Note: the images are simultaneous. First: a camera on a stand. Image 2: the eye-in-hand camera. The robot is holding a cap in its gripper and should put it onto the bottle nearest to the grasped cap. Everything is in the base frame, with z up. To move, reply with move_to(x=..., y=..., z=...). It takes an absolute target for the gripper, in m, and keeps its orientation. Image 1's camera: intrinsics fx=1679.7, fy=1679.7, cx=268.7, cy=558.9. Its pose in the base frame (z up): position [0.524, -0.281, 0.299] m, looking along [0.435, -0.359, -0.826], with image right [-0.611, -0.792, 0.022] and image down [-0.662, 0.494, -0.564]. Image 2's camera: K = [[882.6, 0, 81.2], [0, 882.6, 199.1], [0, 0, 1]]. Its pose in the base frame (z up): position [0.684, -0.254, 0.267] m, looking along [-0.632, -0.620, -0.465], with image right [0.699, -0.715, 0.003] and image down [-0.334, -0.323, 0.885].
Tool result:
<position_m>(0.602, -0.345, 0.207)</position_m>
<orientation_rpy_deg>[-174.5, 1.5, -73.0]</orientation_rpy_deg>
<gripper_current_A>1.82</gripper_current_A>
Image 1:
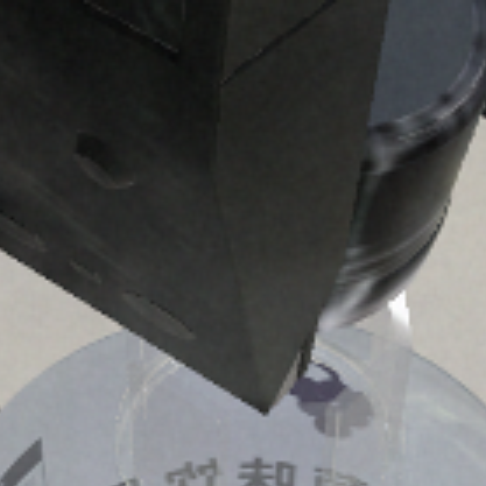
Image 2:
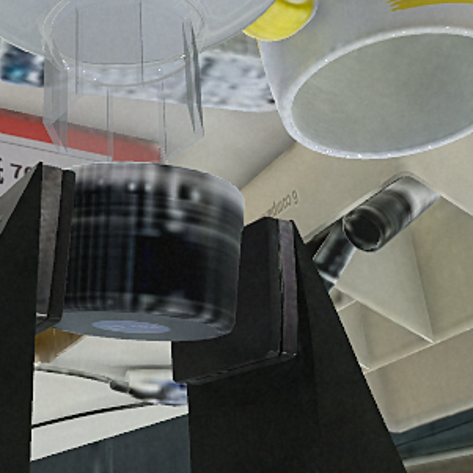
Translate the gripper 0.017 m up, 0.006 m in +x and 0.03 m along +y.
move_to(x=0.608, y=-0.315, z=0.224)
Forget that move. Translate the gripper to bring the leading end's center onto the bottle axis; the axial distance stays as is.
move_to(x=0.599, y=-0.345, z=0.207)
